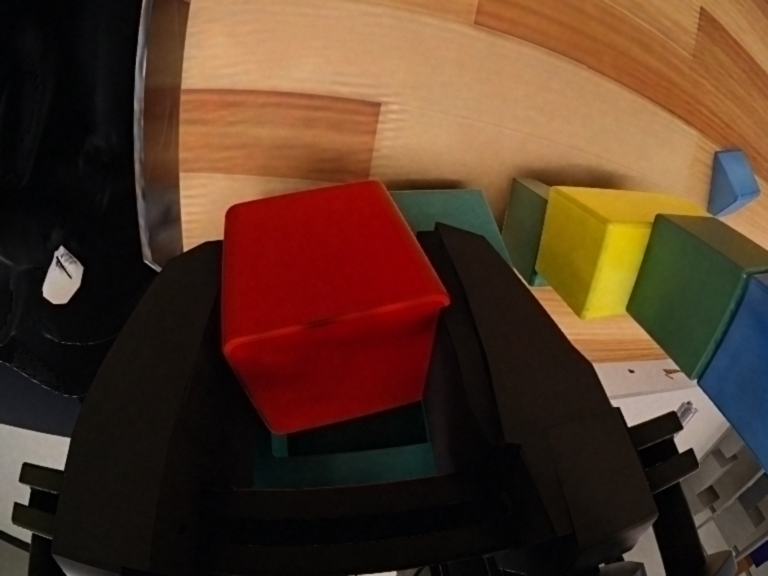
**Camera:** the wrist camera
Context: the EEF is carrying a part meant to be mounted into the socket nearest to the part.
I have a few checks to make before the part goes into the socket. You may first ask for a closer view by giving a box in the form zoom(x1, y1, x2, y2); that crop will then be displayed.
zoom(190, 190, 520, 520)
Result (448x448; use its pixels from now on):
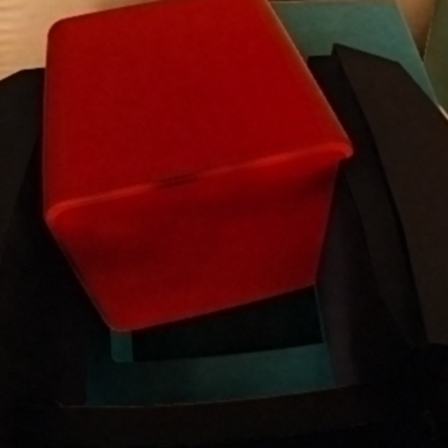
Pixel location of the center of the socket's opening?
(217, 244)
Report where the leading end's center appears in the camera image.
(195, 222)
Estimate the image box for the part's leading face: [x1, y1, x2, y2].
[93, 132, 322, 336]
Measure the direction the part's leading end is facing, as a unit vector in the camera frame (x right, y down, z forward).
[-0.02, 0.70, 0.72]
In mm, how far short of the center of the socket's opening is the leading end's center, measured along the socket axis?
5 mm
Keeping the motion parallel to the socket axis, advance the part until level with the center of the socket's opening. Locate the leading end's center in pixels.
(197, 235)
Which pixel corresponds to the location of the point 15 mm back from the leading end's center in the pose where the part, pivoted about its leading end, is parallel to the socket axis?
(187, 174)
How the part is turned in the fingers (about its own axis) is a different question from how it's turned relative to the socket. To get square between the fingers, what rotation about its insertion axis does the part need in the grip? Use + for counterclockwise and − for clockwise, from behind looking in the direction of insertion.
-10°
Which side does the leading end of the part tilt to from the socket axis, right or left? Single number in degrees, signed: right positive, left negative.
0
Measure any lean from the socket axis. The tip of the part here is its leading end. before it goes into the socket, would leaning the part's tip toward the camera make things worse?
yes
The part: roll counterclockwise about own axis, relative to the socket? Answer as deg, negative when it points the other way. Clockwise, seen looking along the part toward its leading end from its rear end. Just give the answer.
9
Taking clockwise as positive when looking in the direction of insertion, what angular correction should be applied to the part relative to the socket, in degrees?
9°
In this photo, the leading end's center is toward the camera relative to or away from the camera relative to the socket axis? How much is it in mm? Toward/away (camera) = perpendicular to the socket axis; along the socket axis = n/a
2 mm away
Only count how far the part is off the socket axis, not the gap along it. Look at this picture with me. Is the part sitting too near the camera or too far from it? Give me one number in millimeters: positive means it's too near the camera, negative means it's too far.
-2 mm
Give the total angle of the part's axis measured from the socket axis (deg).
12
